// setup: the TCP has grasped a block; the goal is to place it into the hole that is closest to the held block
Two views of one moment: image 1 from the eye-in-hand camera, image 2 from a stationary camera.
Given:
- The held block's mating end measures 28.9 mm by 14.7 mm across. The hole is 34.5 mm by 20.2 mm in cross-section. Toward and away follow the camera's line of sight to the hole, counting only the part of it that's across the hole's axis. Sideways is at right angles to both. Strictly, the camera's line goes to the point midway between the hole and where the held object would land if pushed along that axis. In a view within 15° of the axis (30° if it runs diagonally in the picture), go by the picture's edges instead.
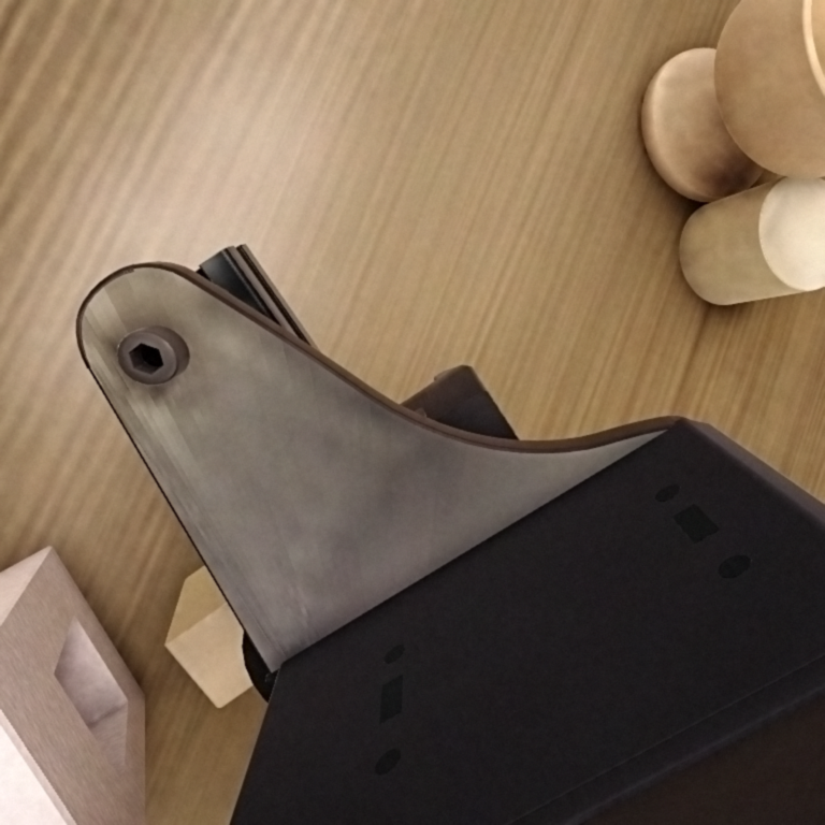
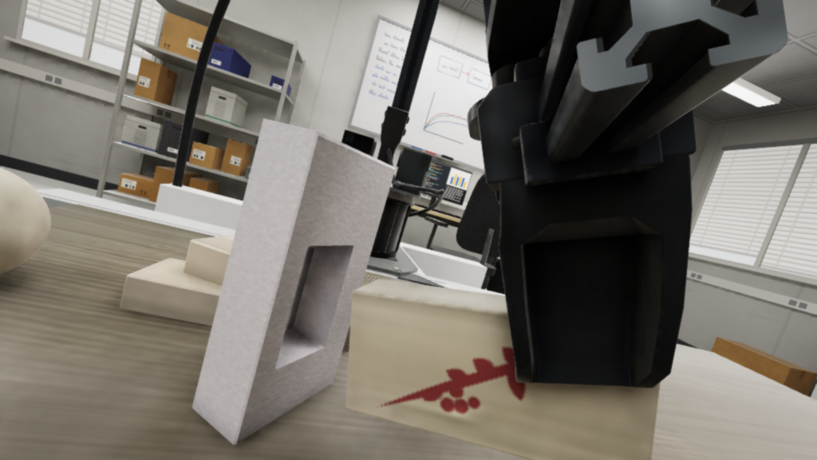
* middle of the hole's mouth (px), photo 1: (96, 689)
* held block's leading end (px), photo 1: (199, 639)
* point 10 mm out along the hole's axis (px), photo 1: (150, 656)
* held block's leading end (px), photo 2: (361, 339)
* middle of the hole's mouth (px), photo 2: (317, 302)
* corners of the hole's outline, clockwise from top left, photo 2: (308, 245), (354, 245), (324, 347), (274, 370)
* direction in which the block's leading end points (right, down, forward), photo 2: [-0.95, -0.08, 0.30]
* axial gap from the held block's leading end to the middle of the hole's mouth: 18 mm
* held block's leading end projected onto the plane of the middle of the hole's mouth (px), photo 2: (309, 310)
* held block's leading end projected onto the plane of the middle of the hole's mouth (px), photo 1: (104, 698)
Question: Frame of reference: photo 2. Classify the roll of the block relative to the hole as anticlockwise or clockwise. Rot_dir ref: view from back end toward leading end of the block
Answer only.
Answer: anticlockwise
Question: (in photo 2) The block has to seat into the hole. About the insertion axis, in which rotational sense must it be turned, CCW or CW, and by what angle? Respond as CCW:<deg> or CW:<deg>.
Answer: CW:2.9
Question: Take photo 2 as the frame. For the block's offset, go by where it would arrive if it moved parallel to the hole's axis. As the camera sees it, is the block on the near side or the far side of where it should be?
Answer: the near side
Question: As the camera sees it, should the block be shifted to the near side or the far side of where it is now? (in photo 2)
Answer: the far side
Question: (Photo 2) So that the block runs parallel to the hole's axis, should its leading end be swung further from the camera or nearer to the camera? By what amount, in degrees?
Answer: further, 0.4°
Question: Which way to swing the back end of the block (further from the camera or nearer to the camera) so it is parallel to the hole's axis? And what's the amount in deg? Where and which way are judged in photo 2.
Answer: nearer, 0.4°
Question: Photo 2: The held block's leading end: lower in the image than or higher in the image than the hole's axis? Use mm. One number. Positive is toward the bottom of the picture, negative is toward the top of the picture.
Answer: 3
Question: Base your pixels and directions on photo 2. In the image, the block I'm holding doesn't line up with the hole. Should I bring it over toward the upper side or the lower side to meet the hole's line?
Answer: upper
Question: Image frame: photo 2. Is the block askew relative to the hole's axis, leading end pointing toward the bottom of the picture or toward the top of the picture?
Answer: down
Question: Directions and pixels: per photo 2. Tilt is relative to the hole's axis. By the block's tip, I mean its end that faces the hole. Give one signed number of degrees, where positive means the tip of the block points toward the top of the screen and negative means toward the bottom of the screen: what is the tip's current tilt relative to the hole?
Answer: -14.9
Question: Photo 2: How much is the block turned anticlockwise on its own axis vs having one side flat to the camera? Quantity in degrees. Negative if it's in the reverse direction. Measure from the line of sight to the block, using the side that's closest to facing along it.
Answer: 24.7
